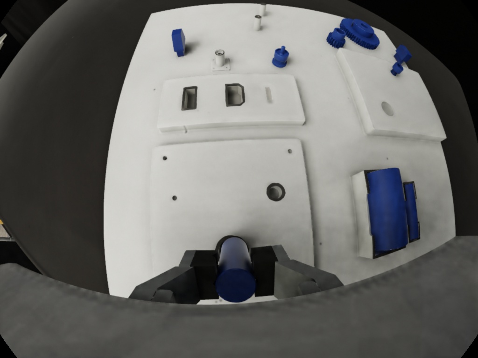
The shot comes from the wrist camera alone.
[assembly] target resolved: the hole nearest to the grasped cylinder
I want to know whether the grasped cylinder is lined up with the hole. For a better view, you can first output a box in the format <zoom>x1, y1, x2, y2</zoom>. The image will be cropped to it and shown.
<zoom>170, 210, 270, 310</zoom>
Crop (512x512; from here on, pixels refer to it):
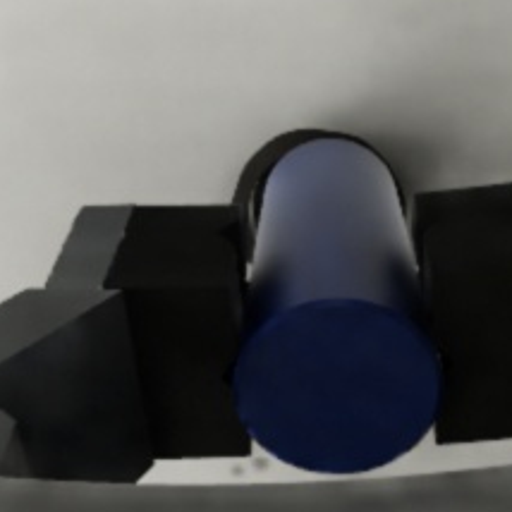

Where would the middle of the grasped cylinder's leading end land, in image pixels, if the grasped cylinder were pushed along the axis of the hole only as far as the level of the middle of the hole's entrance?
(330, 197)

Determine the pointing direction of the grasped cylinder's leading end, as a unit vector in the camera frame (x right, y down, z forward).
[-0.04, 0.04, 1.00]

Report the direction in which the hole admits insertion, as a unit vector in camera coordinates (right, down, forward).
[-0.03, 0.22, 0.97]

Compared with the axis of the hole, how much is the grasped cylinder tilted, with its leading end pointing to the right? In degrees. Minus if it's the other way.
0

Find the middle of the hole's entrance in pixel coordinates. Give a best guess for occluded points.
(318, 214)

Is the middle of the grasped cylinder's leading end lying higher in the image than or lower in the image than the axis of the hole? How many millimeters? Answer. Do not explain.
2 mm higher

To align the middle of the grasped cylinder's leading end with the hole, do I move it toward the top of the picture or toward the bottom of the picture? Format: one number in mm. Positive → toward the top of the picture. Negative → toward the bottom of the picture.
-2

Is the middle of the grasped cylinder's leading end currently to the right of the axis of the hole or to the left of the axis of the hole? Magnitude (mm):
1 mm right

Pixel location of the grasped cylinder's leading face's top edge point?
(330, 137)

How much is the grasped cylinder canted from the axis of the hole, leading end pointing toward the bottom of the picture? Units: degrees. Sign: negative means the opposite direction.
-10

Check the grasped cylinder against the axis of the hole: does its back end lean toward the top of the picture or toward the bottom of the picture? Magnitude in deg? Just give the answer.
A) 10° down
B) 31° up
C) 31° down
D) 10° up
A

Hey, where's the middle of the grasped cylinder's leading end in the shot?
(330, 200)

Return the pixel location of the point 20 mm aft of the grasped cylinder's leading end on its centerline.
(332, 258)

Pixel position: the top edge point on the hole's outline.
(318, 145)
